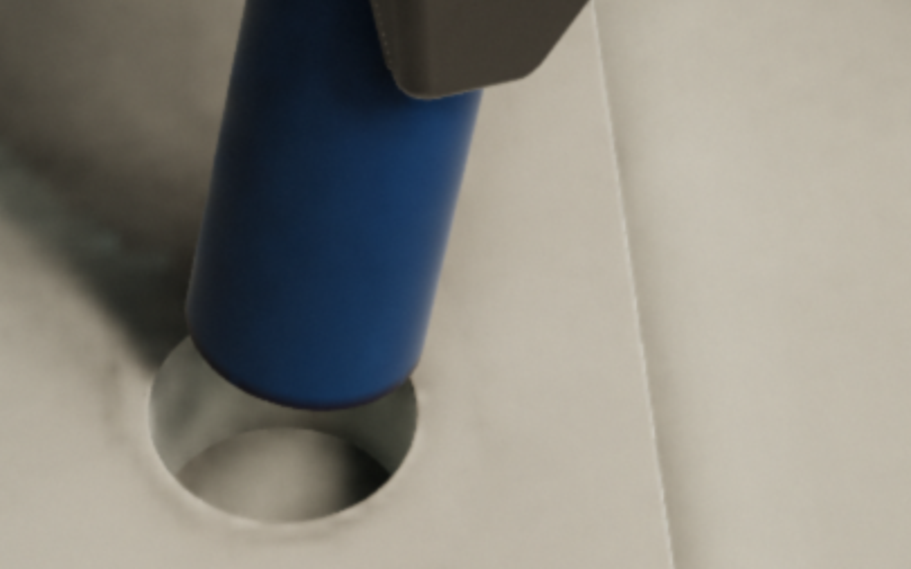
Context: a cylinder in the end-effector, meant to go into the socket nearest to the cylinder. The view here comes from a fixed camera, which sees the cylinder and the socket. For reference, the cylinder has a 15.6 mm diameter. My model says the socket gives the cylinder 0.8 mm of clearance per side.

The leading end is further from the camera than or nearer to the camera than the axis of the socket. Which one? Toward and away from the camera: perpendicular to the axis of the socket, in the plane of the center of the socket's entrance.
Further

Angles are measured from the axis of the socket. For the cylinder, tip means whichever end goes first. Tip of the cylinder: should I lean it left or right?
Right.

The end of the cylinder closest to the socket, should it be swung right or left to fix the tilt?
It should be swung right.

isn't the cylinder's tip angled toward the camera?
yes

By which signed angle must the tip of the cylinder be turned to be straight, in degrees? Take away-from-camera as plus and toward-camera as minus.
+8°
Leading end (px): (304, 327)
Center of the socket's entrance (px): (282, 411)
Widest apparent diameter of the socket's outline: 266 px
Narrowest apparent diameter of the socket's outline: 213 px
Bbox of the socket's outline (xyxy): [149, 306, 414, 520]
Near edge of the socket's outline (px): (282, 520)
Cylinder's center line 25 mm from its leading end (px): (364, 48)
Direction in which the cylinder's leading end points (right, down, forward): [-0.17, 0.70, 0.70]
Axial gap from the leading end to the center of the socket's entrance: 5.2 mm
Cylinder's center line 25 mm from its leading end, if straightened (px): (304, 84)
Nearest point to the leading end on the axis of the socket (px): (282, 363)
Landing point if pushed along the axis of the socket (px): (304, 376)
